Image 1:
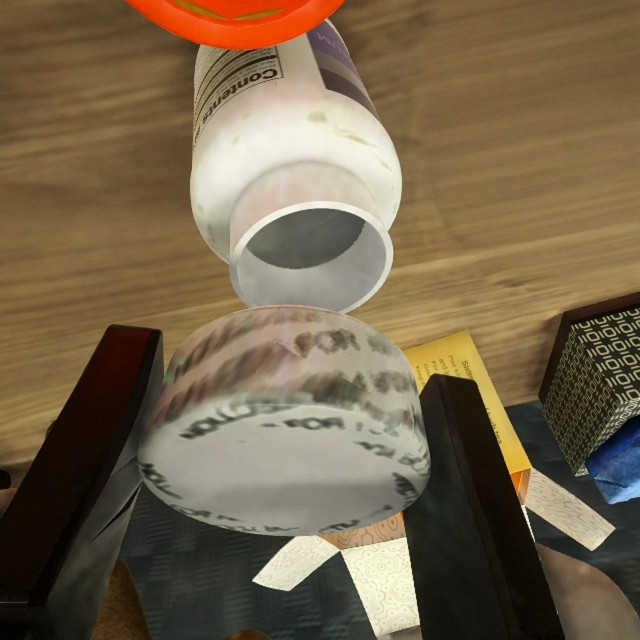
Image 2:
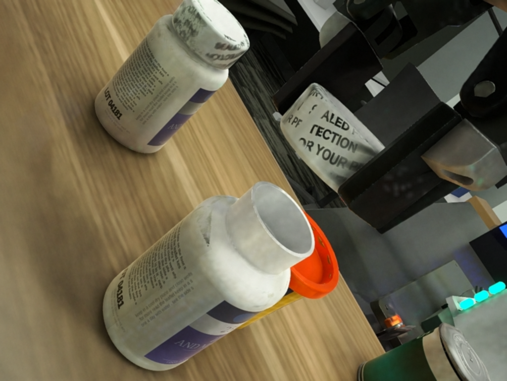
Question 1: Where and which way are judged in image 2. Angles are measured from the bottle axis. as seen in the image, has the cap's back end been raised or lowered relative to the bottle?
it's been raised.
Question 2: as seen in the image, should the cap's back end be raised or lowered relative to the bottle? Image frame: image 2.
it should be lowered.
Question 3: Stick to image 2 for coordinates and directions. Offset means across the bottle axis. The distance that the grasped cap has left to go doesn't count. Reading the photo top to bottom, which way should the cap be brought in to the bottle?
Toward the bottom
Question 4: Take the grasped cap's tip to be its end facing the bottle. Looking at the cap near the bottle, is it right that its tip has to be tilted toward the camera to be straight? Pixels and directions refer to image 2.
No
